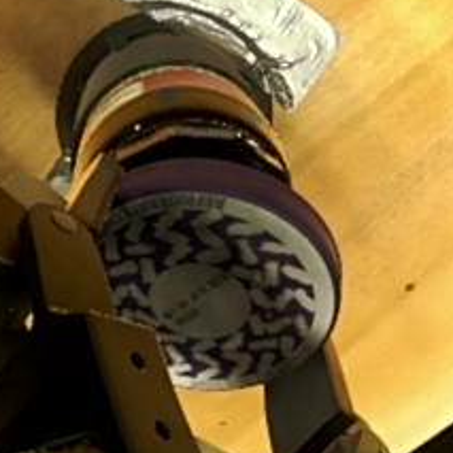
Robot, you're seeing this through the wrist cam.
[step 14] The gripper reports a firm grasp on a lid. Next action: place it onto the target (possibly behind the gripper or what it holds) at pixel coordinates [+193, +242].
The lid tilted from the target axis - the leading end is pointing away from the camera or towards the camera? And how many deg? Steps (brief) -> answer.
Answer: Leading end at (203, 278)
10 mm back along its center line: (198, 307)
If it were straight, that would be at (208, 301)
The difference has a component of 4.6 px away from the camera
At about 3.59 px/mm, that's 4.6 / 3.59 = 1.3 mm
Its tail end leans asin(1.3 / 10) = 7° that way, so its leading end points towards the camera
=> Towards, 7°
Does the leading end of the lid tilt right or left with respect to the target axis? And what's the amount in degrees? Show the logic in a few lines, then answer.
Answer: Leading end at (203, 278)
10 mm back along its center line: (198, 307)
If it were straight, that would be at (208, 301)
The difference has a component of 11.0 px left
At about 4.35 px/mm, that's 11.0 / 4.35 = 2.5 mm
Its tail end leans asin(2.5 / 10) = 14° that way, so its leading end points right
=> Right, 14°
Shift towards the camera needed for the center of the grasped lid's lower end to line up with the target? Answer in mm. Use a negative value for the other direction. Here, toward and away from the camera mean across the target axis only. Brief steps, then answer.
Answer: Leading end at (203, 278), target at (193, 242)
Gap along the axis ≈ 14.8 mm
Pushed straight on, it lands at (197, 250)
Its miss has a component of 8.3 px away from the camera
Scale that way ≈ 3.3 px/mm
Offset = 8.3 / 3.3 = 2.5 mm
=> 2.5
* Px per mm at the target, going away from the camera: 3.3
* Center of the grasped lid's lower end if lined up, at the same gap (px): (199, 270)
